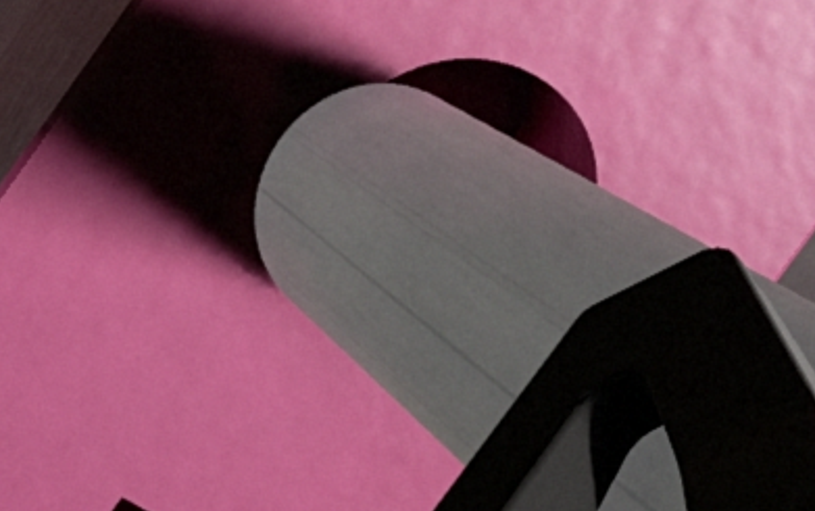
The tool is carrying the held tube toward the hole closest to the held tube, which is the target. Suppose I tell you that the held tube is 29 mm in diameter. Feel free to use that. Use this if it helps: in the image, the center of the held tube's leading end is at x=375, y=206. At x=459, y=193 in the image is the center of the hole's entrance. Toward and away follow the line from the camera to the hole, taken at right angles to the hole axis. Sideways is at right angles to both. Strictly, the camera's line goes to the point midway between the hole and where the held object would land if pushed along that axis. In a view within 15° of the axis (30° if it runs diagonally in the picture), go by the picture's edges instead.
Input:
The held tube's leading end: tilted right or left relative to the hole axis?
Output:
left

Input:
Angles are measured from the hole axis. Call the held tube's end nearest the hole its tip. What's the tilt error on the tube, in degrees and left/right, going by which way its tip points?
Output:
13° left

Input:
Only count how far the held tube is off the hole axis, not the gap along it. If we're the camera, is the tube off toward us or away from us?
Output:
toward us

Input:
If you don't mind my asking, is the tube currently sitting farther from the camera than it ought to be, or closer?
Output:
closer

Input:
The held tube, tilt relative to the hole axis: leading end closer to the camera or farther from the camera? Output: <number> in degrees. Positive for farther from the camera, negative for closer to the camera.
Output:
+4

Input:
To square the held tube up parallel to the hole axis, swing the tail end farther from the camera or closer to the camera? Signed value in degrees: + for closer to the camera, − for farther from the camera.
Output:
-4
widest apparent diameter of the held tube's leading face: 251 px
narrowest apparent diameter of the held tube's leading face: 226 px
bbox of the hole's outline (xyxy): [318, 58, 597, 323]
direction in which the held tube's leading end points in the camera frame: [-0.38, -0.09, 0.92]
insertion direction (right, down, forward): [-0.21, -0.25, 0.95]
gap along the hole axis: 4.0 mm
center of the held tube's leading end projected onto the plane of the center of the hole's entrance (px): x=370, y=192
